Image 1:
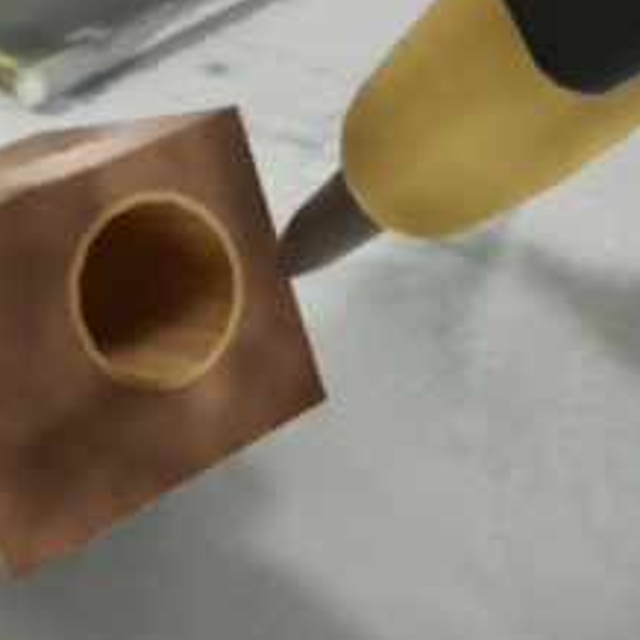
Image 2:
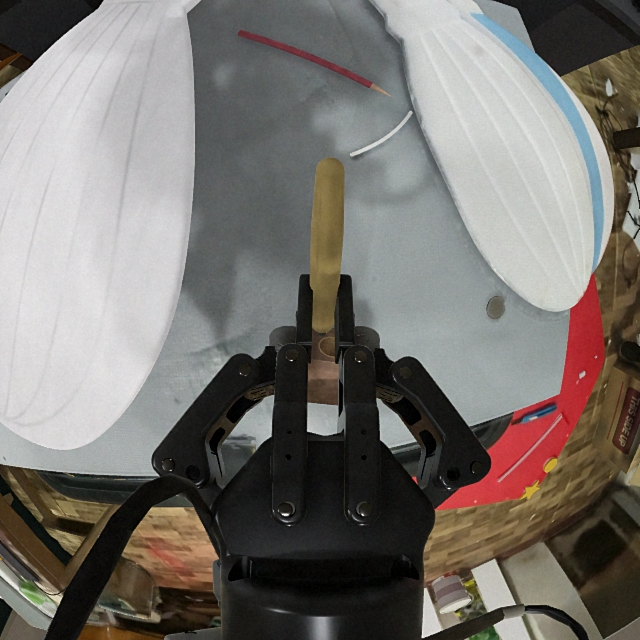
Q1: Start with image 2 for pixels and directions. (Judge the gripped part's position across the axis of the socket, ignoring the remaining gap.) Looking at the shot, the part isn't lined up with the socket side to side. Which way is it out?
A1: Left

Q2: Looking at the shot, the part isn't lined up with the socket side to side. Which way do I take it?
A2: Right

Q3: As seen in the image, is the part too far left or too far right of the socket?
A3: Too far left

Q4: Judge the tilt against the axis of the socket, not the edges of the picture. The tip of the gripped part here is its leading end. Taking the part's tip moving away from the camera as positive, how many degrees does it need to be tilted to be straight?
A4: -25°

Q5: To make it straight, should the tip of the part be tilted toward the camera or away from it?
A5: The tip should be tilted 25° toward the camera.

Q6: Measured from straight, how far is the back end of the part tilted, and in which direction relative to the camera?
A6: 25°, toward the camera

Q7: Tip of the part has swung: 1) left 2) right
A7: 2
